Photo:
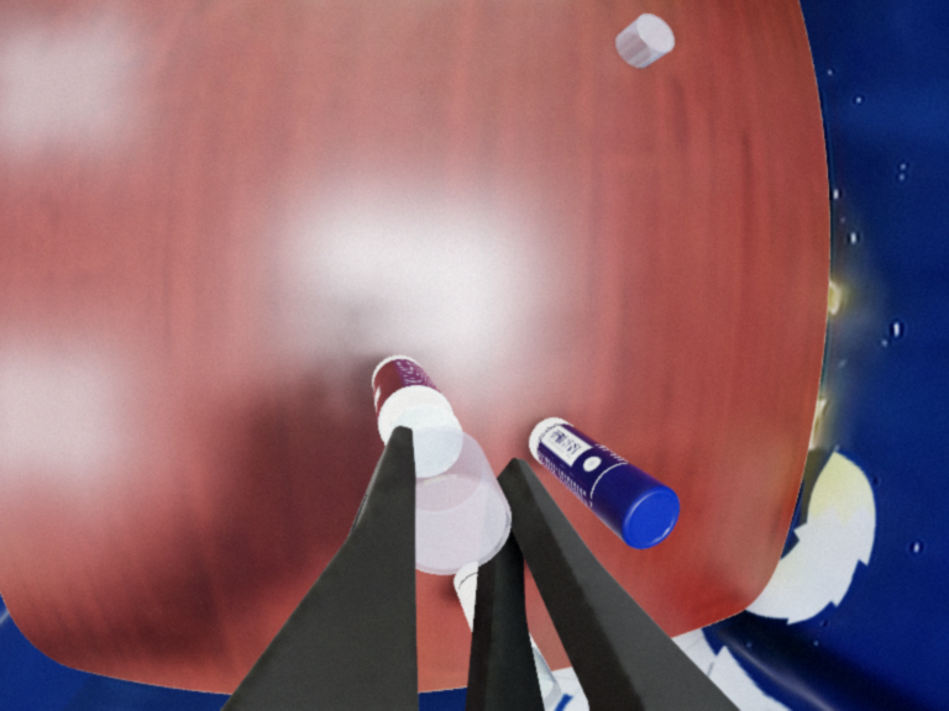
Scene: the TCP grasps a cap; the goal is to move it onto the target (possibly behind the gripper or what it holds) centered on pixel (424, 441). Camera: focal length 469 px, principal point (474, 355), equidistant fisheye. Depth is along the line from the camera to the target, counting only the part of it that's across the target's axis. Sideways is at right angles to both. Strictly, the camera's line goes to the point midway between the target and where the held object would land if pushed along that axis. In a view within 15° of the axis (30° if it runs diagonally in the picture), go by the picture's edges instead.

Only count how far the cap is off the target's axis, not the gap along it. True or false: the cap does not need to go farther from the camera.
True

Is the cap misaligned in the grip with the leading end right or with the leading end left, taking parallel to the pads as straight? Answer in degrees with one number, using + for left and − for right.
0

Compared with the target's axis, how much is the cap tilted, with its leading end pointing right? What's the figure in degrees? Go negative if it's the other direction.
5

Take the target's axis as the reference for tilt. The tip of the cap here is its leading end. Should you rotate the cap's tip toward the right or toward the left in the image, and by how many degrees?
Toward the left, 5°

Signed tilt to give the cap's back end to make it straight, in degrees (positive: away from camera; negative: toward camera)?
-5°

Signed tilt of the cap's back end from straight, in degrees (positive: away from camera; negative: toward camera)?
+5°

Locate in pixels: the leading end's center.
(436, 472)

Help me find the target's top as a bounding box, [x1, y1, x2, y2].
[384, 403, 463, 478]

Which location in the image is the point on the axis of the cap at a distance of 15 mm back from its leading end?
(444, 504)

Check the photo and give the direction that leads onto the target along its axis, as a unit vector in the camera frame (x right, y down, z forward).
[-0.24, -0.14, 0.96]

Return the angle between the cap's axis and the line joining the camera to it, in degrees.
29

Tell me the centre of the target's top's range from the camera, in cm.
13.3 cm

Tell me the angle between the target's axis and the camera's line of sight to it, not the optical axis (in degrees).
20

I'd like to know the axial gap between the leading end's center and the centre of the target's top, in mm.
19.0

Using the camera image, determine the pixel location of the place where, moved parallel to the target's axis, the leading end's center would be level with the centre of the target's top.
(425, 447)
